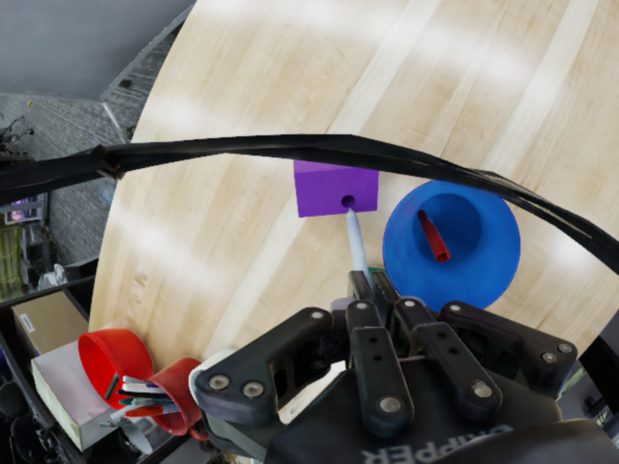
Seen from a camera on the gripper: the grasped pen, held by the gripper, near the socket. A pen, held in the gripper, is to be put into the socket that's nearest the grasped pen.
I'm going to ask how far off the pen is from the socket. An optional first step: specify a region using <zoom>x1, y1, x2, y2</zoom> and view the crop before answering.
<zoom>290, 180, 390, 280</zoom>
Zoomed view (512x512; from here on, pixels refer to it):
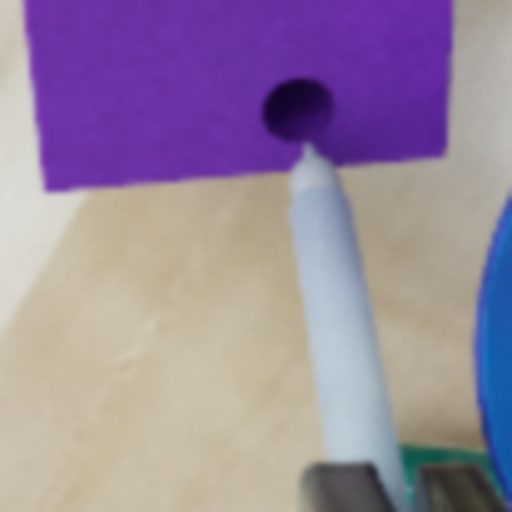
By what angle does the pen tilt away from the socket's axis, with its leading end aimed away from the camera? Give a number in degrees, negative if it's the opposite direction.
-4.5
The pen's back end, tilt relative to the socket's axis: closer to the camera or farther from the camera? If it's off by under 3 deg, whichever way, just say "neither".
farther
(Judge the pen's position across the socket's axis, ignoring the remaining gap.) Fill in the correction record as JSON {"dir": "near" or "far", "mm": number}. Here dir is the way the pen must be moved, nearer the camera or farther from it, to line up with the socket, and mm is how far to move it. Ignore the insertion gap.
{"dir": "near", "mm": 4.9}
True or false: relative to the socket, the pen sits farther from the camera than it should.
True
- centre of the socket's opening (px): [298, 110]
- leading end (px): [308, 144]
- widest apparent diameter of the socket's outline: 74 px
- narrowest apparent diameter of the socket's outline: 62 px
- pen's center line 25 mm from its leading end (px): [330, 265]
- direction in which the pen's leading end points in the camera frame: [-0.01, -0.67, 0.74]
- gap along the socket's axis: 1.2 mm
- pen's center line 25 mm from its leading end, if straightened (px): [341, 250]
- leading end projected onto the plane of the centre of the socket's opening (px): [307, 139]
